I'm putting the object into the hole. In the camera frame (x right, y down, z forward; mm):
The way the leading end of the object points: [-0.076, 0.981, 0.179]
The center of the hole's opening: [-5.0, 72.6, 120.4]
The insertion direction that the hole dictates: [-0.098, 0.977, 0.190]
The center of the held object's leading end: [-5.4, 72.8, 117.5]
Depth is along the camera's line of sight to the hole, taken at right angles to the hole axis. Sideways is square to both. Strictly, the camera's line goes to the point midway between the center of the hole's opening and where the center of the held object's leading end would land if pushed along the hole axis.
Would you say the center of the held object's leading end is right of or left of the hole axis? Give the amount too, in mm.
0 mm

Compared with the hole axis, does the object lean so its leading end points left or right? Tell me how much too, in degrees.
1.3 degrees right

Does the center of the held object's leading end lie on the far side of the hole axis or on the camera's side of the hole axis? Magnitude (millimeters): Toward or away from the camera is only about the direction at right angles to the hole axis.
3 mm to the camera's side

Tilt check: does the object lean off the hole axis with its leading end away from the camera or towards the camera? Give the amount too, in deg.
0.6 degrees towards
